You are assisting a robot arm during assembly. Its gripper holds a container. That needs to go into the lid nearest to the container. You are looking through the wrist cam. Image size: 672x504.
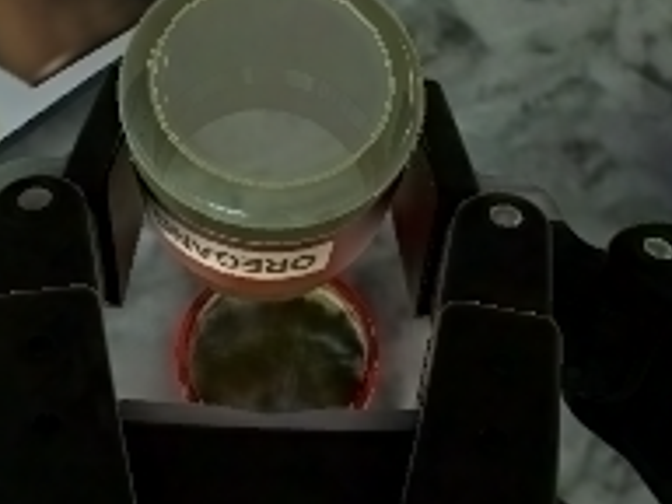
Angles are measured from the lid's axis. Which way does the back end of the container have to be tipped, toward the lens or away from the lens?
Away from the lens

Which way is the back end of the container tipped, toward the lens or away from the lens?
Toward the lens

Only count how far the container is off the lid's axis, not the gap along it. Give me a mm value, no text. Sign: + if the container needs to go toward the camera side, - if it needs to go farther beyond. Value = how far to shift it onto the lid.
22.9

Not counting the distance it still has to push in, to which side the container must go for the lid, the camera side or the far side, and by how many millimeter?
To the camera side, 22.9 mm.

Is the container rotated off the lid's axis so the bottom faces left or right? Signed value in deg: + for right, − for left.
-3.8

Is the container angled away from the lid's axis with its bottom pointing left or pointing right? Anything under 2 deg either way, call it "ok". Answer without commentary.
left
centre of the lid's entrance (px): (276, 352)
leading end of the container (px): (263, 201)
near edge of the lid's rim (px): (289, 445)
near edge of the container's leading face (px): (276, 301)
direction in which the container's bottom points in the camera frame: [-0.04, 0.42, 0.91]
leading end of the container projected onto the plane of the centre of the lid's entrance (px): (270, 253)
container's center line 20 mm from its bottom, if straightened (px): (257, 153)
